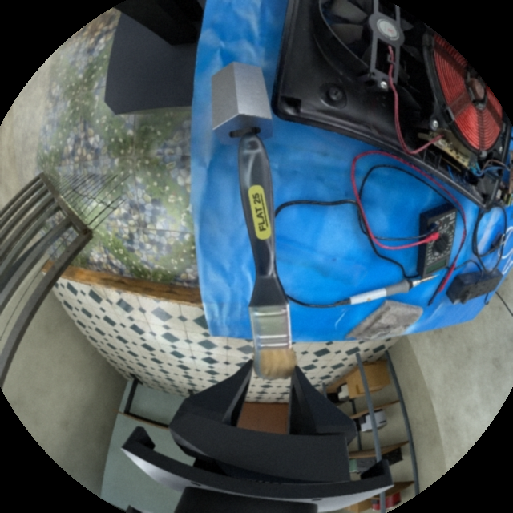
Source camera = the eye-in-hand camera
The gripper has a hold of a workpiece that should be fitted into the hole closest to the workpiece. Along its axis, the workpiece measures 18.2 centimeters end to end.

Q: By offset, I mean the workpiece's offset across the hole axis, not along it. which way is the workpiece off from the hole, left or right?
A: right
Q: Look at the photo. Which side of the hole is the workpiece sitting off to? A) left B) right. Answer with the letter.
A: B
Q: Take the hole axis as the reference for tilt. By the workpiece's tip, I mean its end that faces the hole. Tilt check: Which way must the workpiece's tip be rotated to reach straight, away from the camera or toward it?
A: The tip must be rotated 3° away from the camera.
